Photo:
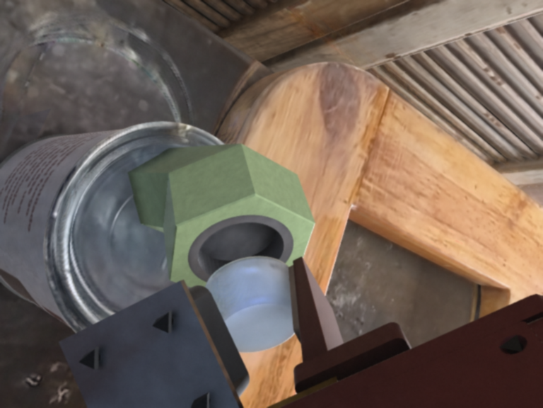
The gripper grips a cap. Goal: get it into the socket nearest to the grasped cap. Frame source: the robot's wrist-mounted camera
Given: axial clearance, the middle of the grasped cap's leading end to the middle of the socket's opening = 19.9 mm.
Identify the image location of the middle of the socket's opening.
[241, 252]
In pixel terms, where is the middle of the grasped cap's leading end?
[249, 286]
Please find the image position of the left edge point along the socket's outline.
[198, 263]
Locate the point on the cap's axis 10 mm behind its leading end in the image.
[254, 310]
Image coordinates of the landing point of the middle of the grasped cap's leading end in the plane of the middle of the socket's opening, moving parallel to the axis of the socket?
[239, 243]
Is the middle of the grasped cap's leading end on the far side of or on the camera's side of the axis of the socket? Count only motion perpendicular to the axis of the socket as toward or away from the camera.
camera's side
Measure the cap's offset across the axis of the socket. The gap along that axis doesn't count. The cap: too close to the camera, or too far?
Too close
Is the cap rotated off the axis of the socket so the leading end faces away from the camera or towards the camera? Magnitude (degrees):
1° away
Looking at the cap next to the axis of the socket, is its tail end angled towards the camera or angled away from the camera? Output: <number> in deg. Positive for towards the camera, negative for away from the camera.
+1
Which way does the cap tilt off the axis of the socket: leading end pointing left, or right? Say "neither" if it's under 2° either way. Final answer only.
neither
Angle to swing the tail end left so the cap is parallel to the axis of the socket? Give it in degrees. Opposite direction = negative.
0
